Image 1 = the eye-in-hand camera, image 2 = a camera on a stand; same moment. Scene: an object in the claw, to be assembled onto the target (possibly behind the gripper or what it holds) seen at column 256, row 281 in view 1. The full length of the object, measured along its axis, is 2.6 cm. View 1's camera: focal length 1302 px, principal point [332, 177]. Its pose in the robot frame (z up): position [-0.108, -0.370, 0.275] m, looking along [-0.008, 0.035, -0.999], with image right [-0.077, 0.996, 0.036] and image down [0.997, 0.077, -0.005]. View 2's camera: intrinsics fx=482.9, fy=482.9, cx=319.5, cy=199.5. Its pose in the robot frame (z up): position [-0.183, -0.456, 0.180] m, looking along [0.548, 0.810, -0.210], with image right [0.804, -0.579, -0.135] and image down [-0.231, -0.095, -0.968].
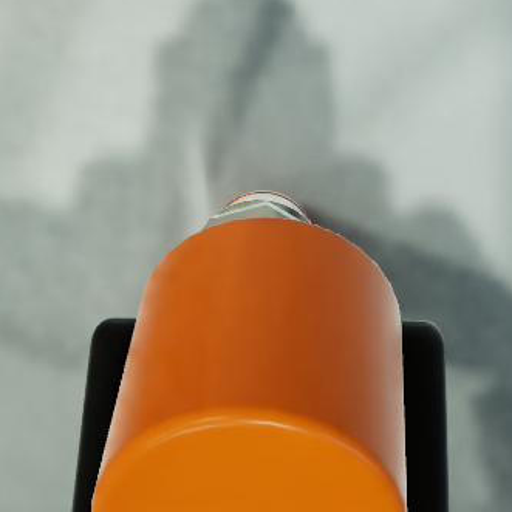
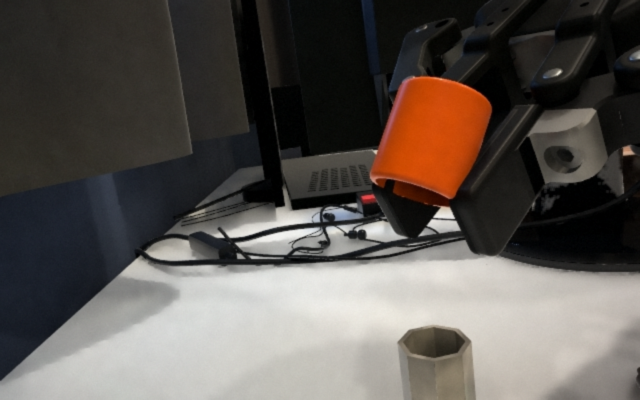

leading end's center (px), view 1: [270, 319]
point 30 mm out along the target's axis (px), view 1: [250, 303]
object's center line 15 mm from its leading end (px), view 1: [259, 431]
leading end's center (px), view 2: [414, 192]
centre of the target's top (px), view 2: [433, 341]
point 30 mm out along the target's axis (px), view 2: [423, 234]
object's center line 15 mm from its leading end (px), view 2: [431, 138]
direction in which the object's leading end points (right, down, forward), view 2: [-0.33, 0.94, -0.11]
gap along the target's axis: 41 mm
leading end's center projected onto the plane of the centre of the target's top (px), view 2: [428, 338]
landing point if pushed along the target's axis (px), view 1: [274, 286]

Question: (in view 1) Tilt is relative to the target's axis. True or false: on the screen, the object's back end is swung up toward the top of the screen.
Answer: False

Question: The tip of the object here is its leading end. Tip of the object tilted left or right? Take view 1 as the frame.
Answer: Right

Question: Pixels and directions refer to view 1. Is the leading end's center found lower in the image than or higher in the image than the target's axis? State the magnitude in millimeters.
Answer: 1 mm lower
